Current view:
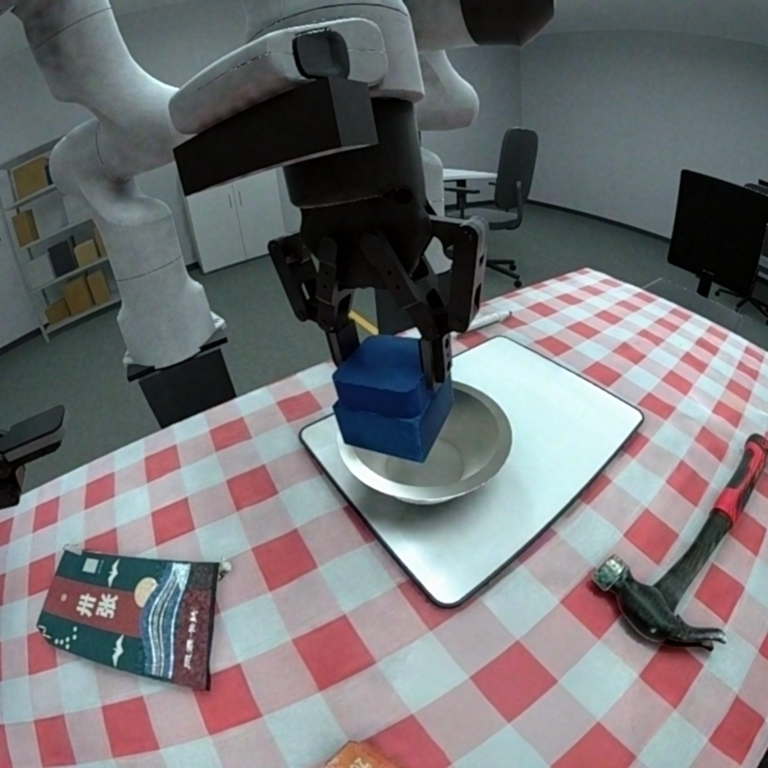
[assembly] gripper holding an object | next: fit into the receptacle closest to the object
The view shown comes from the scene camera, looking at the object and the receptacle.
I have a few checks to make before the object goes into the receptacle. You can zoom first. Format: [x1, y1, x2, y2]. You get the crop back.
[210, 190, 590, 570]
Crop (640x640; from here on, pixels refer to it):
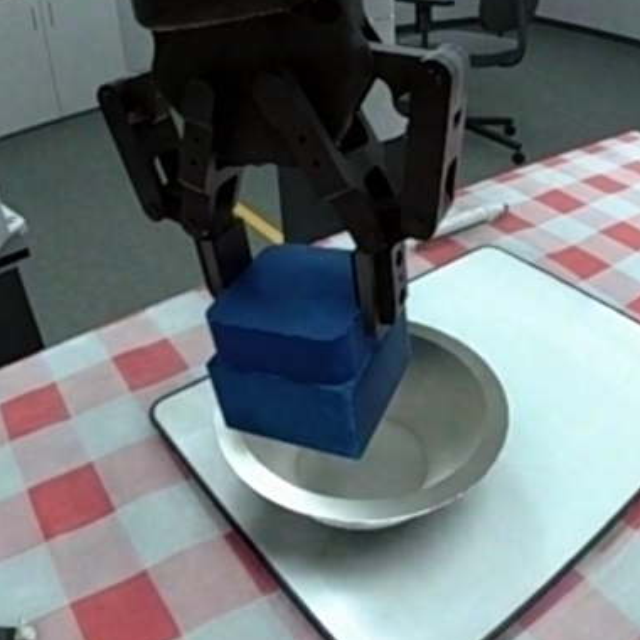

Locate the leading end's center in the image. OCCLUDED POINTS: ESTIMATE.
(320, 395)

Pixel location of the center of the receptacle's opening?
(361, 401)

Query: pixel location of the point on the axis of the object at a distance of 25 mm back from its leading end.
(312, 351)

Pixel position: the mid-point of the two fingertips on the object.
(305, 309)

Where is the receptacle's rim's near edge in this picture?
(367, 500)

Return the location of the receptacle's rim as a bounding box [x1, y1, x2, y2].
[238, 326, 486, 499]

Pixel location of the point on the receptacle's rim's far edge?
(357, 326)

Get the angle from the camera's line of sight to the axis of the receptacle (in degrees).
47.0

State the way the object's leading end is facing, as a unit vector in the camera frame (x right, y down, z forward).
[0.17, 0.80, 0.58]

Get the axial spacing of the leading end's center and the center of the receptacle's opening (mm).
9.1

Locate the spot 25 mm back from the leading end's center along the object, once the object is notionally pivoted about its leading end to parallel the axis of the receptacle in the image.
(318, 351)

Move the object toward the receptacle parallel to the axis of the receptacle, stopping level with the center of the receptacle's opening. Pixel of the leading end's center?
(321, 409)

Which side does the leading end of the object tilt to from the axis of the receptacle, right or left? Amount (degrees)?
5.7° right

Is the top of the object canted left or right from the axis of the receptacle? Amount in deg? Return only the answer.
5.7° left

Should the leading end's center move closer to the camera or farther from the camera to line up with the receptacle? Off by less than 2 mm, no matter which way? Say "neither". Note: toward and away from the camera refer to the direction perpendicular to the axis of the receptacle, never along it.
farther

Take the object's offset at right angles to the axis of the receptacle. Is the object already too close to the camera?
Yes

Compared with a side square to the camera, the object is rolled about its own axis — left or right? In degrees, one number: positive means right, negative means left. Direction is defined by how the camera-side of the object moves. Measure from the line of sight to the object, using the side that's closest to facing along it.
-31.6

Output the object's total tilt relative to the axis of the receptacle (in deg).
5.7
